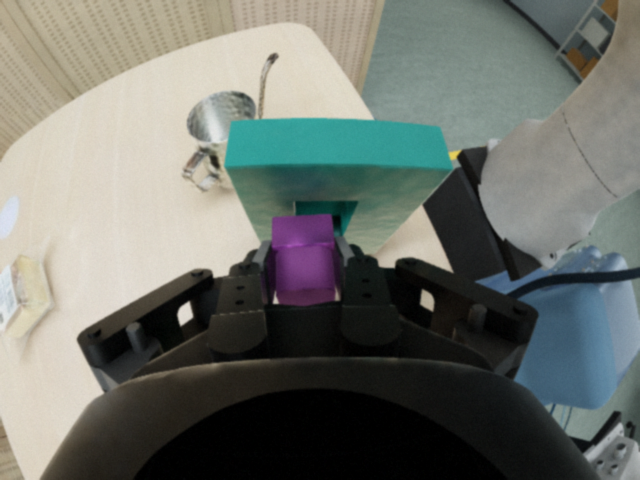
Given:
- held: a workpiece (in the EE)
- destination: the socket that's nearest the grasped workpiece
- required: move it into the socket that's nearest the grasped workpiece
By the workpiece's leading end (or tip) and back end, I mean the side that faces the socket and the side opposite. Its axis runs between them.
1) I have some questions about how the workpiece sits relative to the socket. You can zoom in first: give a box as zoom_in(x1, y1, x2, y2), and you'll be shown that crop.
zoom_in(240, 140, 420, 320)
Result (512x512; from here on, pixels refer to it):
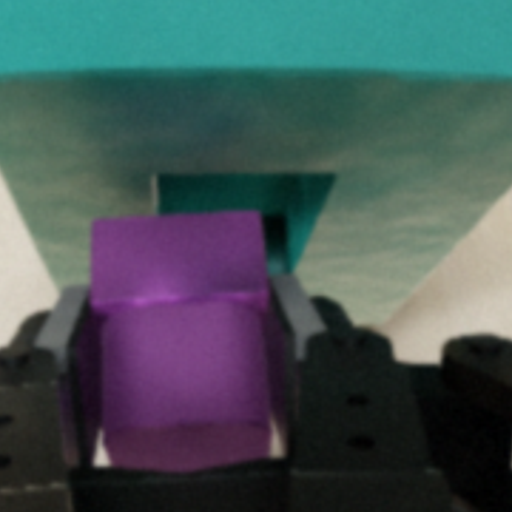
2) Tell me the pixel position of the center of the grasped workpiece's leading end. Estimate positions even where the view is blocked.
[181, 302]
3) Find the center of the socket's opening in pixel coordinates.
[233, 237]
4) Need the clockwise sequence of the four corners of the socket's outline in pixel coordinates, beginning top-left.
[152, 174], [338, 173], [290, 280], [159, 283]
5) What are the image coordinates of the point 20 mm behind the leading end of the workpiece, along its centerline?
[186, 389]
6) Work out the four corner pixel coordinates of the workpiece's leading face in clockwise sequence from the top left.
[90, 218], [260, 209], [247, 363], [124, 370]
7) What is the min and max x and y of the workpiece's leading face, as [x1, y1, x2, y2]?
[90, 209, 260, 370]
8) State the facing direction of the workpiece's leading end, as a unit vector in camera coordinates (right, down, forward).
[-0.07, -0.85, 0.52]
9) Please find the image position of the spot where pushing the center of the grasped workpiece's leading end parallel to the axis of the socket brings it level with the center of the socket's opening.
[179, 225]
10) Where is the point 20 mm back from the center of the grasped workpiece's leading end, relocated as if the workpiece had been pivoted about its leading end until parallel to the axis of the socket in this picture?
[184, 396]
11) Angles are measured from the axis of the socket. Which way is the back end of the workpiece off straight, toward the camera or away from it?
Toward the camera, by 14°.
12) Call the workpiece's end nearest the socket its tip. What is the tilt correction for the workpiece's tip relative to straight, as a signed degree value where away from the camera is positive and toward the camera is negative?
-14°
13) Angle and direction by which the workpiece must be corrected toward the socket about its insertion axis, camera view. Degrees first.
2° clockwise
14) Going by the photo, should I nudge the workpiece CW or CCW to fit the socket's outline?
Nudge it 2° CW.
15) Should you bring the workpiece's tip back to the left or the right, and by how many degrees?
The right, 2°
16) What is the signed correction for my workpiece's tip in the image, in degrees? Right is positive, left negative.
2°
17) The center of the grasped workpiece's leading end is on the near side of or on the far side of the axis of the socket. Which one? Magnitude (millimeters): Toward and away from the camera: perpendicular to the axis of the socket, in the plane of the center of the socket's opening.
Near side, 8.3 mm
